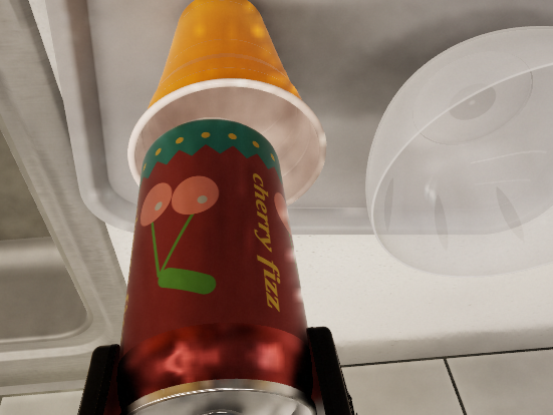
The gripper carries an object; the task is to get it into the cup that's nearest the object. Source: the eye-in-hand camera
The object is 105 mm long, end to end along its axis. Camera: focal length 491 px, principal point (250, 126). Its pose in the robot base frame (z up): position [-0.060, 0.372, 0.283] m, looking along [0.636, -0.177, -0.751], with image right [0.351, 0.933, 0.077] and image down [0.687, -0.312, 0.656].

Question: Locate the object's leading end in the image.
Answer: (211, 157)

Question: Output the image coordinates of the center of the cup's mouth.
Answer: (228, 161)

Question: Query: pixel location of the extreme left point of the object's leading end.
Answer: (155, 160)

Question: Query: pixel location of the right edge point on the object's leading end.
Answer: (265, 154)

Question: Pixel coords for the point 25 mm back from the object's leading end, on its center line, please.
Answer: (212, 202)

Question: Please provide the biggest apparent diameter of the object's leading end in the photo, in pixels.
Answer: 110

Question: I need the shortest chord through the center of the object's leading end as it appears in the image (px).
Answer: 78

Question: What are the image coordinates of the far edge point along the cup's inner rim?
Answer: (230, 219)

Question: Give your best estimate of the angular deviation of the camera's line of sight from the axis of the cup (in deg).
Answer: 45

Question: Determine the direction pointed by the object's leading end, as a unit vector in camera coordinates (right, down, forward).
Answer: [-0.08, -0.66, 0.75]

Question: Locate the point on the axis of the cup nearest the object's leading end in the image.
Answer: (229, 176)

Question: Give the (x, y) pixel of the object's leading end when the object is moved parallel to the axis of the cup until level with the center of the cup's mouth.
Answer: (210, 142)

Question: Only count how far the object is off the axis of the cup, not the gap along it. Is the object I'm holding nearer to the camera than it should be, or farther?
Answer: It's nearer than it should be.

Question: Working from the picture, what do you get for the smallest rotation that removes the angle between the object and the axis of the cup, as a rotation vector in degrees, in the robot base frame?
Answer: [0, 0, 0]

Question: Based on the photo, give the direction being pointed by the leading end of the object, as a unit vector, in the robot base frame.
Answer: [0.00, 0.00, -1.00]

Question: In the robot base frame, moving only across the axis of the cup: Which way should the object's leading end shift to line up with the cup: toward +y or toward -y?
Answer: +y

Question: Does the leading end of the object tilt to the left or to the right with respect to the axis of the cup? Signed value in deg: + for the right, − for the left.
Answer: 0
